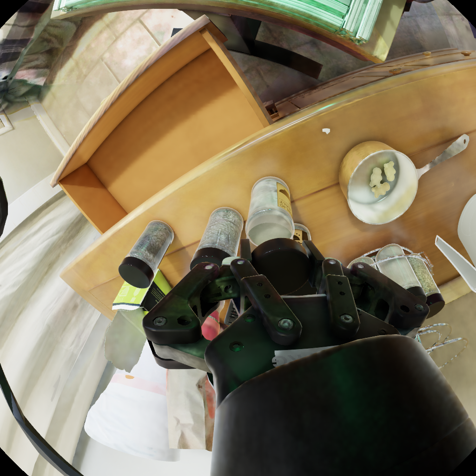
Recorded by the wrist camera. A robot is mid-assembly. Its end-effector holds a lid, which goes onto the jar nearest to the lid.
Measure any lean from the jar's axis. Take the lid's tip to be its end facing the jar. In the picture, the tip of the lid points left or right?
left

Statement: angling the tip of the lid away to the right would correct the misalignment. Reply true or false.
true

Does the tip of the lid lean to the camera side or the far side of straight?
It leans to the far side, by 6°.

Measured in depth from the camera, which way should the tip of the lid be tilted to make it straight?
Toward the camera

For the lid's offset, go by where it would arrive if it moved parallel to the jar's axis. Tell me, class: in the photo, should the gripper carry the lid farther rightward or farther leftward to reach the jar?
It should carry it farther leftward.

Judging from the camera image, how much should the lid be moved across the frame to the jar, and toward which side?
7.0 mm toward the left
